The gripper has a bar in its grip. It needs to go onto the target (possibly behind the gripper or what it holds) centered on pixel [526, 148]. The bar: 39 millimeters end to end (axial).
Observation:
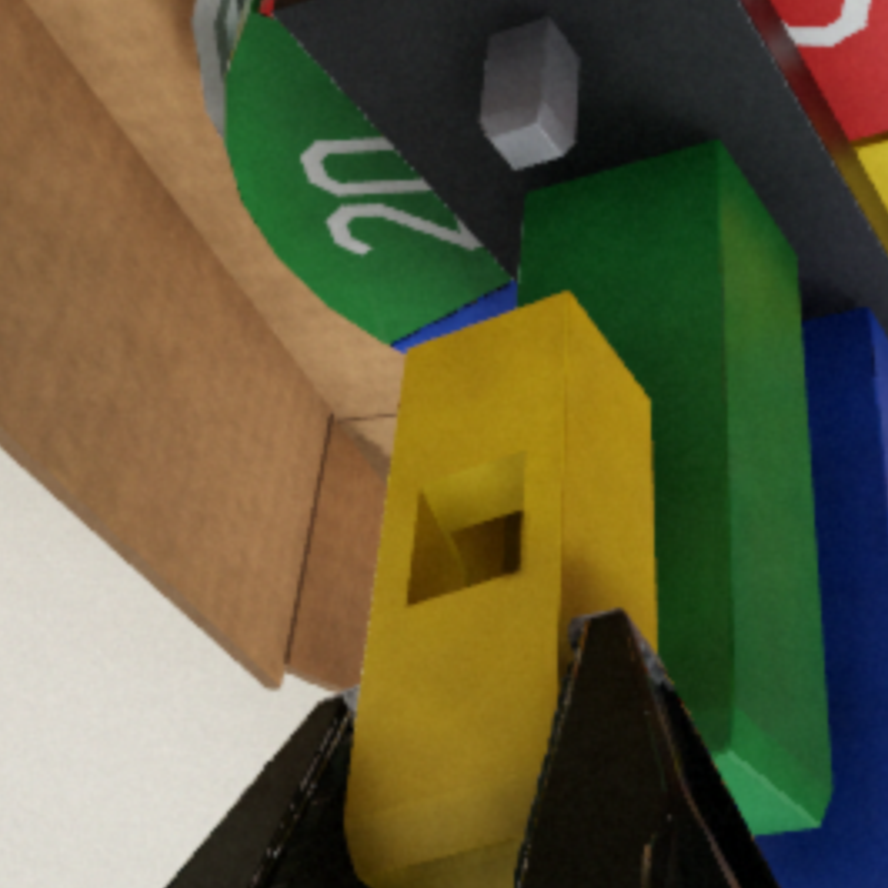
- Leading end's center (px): (530, 373)
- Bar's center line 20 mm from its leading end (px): (518, 605)
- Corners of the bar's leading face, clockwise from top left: (404, 346), (568, 287), (651, 399), (495, 452)
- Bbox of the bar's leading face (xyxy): [404, 287, 651, 452]
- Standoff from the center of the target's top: 23.6 mm
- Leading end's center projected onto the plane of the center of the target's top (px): (547, 137)
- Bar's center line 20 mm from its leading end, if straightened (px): (512, 631)
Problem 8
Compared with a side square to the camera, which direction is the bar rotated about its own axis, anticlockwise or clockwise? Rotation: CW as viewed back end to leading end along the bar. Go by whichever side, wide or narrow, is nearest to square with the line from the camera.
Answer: Anticlockwise
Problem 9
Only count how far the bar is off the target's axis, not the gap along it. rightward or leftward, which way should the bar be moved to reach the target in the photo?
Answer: leftward
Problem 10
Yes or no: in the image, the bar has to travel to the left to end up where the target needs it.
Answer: Yes
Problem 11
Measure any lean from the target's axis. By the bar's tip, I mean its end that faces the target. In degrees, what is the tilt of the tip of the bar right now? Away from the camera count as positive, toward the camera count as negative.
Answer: +10°
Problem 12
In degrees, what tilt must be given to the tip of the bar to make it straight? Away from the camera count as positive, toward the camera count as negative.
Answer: -10°
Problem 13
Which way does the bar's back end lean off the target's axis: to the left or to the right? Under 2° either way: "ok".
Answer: ok
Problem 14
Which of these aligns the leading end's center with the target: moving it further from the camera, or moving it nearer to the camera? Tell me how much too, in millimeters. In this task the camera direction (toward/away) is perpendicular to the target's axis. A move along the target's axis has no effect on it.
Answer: 1.8 mm further
